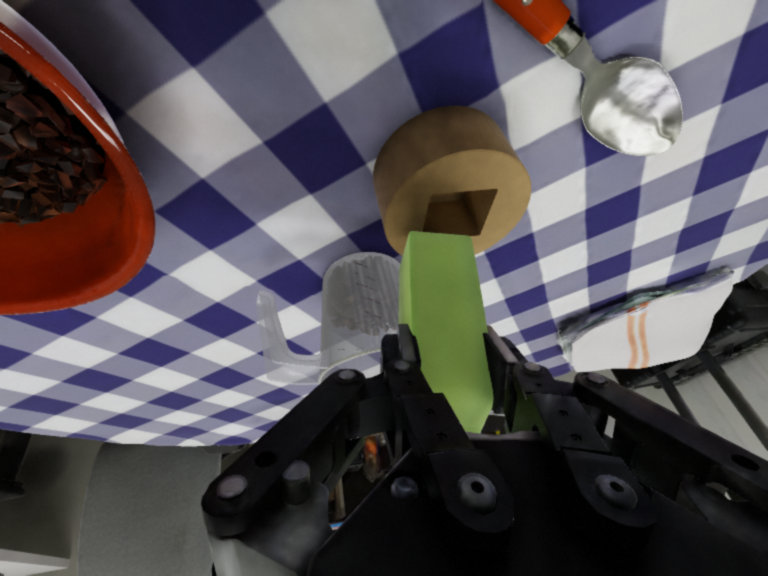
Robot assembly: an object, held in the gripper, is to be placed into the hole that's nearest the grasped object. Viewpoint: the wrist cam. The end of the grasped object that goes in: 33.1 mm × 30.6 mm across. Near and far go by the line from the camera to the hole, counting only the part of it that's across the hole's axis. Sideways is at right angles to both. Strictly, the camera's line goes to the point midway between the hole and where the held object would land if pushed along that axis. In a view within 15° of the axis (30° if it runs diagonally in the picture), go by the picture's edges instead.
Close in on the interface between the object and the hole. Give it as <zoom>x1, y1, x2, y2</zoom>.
<zoom>320, 190, 600, 470</zoom>
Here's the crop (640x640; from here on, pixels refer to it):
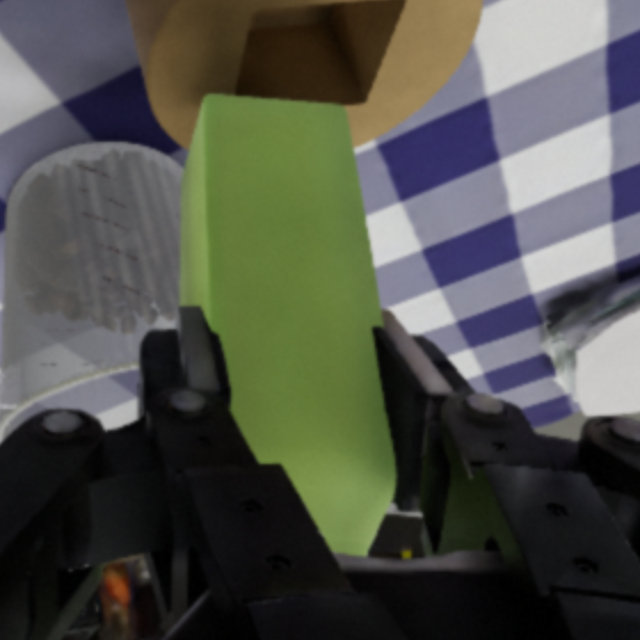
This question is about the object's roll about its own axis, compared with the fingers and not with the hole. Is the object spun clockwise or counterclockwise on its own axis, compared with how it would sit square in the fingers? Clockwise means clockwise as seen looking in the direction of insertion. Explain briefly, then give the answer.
Across its leading end, its midline runs from (194, 131) to (323, 142)
Square in the fingers, that would run from (193, 135) to (324, 139)
So it's rolled about 5° clockwise
Final answer: clockwise
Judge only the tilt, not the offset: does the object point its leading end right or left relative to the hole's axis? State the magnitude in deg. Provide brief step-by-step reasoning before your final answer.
Leading end at (259, 137)
50 mm back along its center line: (276, 331)
If it were straight, that would be at (321, 324)
The difference has a component of 44.3 px left
At about 5.05 px/mm, that's 44.3 / 5.05 = 8.8 mm
Its tail end leans asin(8.8 / 50) = 10° that way, so its leading end points right
Final answer: 10° right
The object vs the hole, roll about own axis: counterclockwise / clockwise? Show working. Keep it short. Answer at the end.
Across its leading end, its midline runs from (194, 131) to (323, 142)
Matched to the hole, that would run from (193, 134) to (324, 139)
So it's rolled about 5° clockwise
Final answer: clockwise
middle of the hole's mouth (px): (314, 59)
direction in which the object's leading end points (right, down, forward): [0.00, -0.83, 0.56]
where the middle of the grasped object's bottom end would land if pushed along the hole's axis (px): (239, 79)
